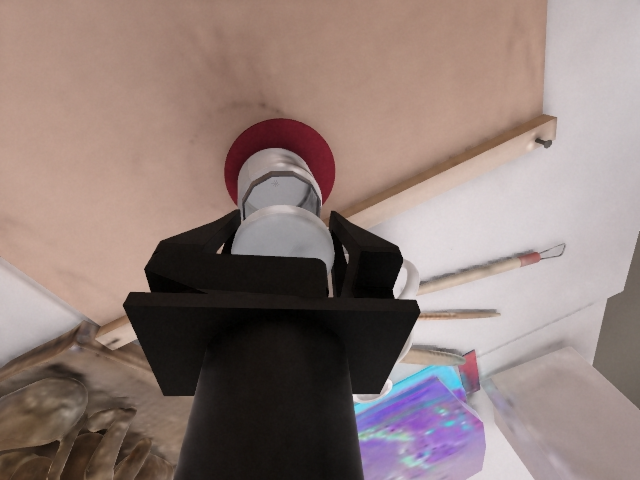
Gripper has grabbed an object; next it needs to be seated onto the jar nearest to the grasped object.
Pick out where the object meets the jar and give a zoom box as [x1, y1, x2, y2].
[190, 130, 380, 320]
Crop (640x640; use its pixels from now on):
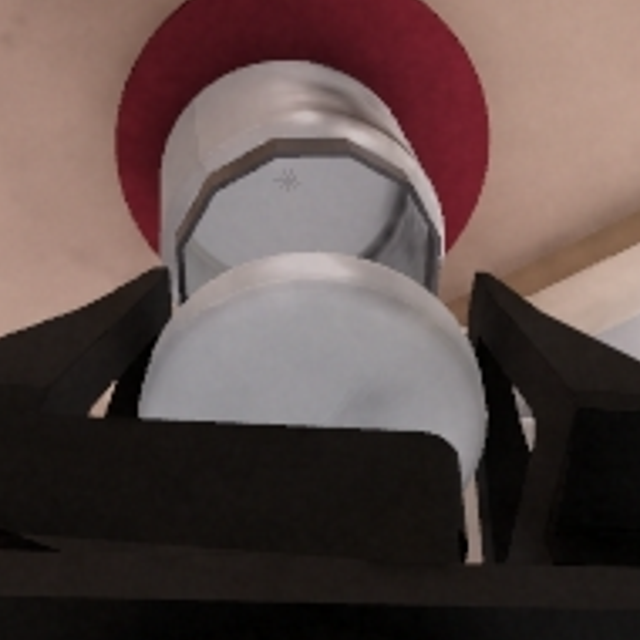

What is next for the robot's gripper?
Tilt the object's tail end 8.2° to the right and 2.6° away from the viewer, pivoting on its leading end. Move the object 4.7 mm to the right and 9.7 mm toward the viewer. Then guide it straight on.

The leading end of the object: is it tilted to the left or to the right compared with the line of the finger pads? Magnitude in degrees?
Left, 0.2°
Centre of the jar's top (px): (312, 276)
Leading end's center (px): (316, 403)
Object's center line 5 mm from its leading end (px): (316, 418)
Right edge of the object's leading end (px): (481, 377)
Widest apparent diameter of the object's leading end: 335 px
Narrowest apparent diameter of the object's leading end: 278 px
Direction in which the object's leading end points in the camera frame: [-0.07, -0.52, 0.85]
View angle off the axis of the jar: 28.0°
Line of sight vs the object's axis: 33.3°
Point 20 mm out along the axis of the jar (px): (324, 325)
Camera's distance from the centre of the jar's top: 21.0 cm
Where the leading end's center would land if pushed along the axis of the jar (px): (299, 321)
